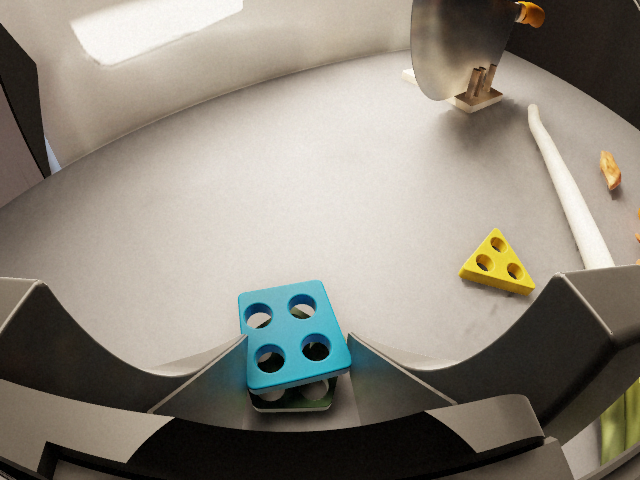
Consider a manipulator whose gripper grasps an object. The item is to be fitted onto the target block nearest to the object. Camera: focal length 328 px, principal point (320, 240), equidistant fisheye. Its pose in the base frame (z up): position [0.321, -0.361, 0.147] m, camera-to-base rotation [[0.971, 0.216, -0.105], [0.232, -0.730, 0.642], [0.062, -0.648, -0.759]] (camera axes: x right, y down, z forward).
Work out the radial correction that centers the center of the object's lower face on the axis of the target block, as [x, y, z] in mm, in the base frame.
[2.8, -7.4, 0.0]

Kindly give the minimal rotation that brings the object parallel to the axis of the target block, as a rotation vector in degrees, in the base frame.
[0, 1, 0]

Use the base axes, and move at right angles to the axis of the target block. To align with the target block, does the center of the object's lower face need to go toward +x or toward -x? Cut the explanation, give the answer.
+x

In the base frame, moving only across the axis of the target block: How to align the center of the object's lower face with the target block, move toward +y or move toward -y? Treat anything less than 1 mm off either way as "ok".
-y

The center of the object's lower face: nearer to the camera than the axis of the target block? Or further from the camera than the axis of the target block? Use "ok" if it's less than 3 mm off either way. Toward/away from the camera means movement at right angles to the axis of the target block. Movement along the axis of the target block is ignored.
further

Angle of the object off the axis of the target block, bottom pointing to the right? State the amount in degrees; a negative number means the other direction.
0.7

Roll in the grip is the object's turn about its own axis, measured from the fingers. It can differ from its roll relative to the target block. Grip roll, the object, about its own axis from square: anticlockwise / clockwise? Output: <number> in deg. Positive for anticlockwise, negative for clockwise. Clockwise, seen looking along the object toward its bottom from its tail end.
12.8

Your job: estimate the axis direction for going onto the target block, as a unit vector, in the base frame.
[0.00, 0.00, -1.00]
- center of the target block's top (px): (291, 358)
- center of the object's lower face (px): (289, 337)
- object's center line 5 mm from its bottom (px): (288, 332)
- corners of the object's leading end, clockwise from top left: (233, 304), (321, 286), (351, 372), (250, 396)
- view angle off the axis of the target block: 19.7°
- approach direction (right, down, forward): [-0.06, 0.65, 0.76]
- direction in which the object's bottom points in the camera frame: [-0.05, 0.66, 0.75]
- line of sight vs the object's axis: 24.0°
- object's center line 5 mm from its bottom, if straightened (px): (288, 332)
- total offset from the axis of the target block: 7.9 mm
